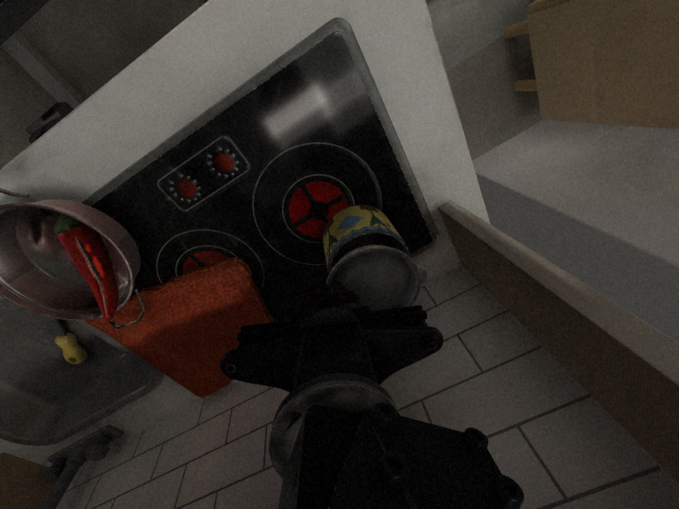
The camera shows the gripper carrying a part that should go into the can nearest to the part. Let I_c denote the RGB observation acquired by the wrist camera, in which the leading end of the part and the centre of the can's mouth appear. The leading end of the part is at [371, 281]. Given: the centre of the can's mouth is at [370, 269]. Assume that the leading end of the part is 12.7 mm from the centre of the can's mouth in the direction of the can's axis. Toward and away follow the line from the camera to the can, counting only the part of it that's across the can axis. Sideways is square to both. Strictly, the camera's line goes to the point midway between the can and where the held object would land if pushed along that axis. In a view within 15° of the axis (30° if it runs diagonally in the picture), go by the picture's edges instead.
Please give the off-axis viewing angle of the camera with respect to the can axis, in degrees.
36.1

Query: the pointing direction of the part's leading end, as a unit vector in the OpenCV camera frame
[-0.07, -0.50, 0.86]

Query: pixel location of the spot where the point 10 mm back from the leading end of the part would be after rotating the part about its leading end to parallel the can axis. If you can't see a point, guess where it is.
[374, 289]

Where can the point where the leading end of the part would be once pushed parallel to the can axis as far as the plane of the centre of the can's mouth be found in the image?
[367, 271]

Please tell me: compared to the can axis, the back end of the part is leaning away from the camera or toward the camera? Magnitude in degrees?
1.5 degrees toward

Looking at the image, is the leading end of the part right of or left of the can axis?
left

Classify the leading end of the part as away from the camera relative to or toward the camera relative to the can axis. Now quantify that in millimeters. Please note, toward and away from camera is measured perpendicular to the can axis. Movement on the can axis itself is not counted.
0.4 mm away

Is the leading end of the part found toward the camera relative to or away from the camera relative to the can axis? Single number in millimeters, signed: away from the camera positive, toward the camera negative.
0.4

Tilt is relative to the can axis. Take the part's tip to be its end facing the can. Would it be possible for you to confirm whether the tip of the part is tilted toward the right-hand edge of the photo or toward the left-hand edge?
It is tilted toward the right-hand edge.

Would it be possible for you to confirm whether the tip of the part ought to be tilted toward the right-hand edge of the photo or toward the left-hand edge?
It ought to be tilted toward the left-hand edge.
